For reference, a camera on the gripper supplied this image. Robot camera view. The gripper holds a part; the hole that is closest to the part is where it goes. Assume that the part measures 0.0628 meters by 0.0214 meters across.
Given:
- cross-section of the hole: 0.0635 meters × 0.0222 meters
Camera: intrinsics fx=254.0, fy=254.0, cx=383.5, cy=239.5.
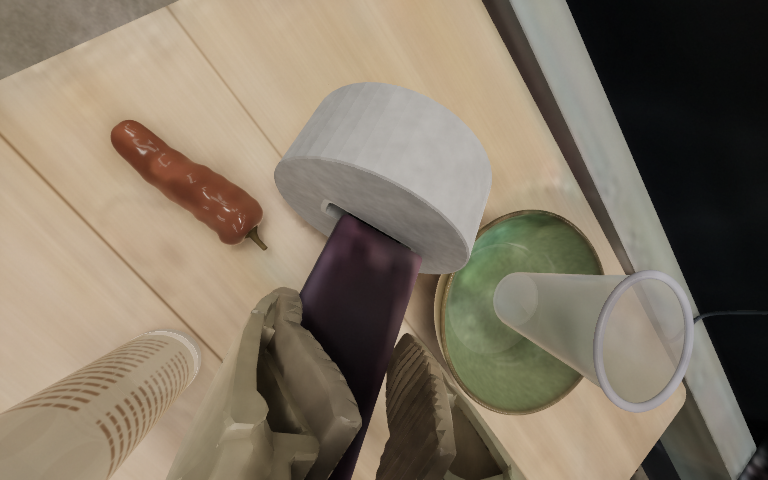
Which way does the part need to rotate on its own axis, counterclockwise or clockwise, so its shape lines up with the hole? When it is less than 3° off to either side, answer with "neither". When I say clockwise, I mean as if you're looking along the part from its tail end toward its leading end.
neither
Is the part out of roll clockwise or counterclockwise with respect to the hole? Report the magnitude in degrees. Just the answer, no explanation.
0°
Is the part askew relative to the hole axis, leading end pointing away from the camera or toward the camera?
Away
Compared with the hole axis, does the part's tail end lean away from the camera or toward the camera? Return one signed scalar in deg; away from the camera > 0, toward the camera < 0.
-5
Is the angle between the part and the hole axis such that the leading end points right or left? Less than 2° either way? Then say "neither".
neither
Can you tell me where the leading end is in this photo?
(380, 238)
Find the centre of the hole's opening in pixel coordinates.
(367, 230)
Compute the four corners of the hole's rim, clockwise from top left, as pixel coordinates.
(329, 201), (413, 249), (399, 253), (323, 211)
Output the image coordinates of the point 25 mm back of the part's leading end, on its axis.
(367, 271)
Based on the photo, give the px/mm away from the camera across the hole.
0.5
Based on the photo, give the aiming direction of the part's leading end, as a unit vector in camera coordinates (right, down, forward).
[0.35, -0.84, 0.42]
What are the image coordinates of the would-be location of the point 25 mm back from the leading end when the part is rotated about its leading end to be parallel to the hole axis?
(365, 271)
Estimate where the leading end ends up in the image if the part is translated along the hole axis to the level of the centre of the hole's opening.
(381, 236)
